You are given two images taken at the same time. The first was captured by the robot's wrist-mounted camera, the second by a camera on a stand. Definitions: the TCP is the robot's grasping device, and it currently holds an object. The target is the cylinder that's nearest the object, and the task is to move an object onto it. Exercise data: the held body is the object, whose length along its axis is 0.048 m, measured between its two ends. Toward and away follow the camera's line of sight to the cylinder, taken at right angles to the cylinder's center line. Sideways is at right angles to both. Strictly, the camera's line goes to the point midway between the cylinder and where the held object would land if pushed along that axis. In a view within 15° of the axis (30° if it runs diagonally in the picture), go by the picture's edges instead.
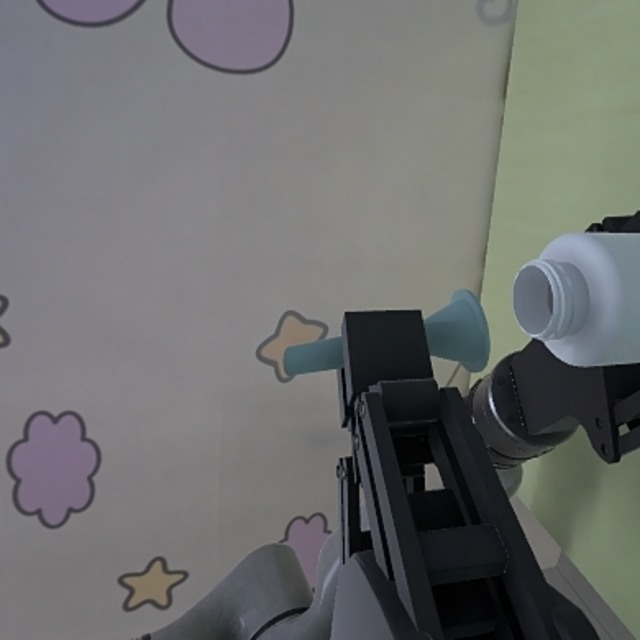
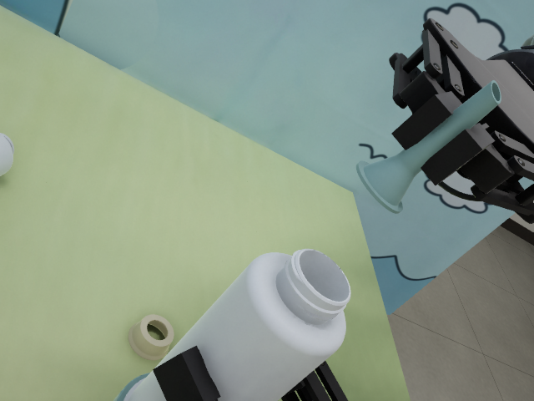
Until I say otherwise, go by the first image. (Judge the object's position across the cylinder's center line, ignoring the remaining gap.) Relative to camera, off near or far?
Near

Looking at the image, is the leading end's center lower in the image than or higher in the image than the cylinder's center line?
Lower

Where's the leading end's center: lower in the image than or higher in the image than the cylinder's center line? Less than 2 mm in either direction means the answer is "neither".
Lower

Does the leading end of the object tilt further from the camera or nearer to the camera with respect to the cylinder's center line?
Nearer

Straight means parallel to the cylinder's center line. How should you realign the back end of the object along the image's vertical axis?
Tilt it up

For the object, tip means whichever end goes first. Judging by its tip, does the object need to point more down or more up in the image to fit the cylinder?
down
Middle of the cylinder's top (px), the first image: (531, 299)
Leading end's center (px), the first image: (469, 330)
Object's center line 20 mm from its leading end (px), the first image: (396, 342)
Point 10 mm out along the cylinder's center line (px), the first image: (503, 300)
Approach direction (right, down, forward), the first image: [0.94, 0.03, 0.34]
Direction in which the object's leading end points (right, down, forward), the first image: [0.95, -0.10, 0.31]
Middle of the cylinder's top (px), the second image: (324, 274)
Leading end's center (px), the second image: (378, 187)
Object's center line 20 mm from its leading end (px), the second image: (425, 149)
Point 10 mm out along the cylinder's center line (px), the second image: (343, 256)
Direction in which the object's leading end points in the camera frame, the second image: [-0.66, 0.60, 0.44]
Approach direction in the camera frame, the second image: [-0.56, 0.67, 0.50]
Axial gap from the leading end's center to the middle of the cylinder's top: 30 mm
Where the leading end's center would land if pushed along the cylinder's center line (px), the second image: (324, 243)
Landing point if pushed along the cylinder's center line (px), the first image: (564, 327)

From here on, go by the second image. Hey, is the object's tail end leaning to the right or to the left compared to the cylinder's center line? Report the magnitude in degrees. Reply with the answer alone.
6 degrees right

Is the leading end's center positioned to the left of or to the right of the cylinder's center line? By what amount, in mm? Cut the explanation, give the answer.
8 mm left

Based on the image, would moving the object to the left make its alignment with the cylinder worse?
Yes
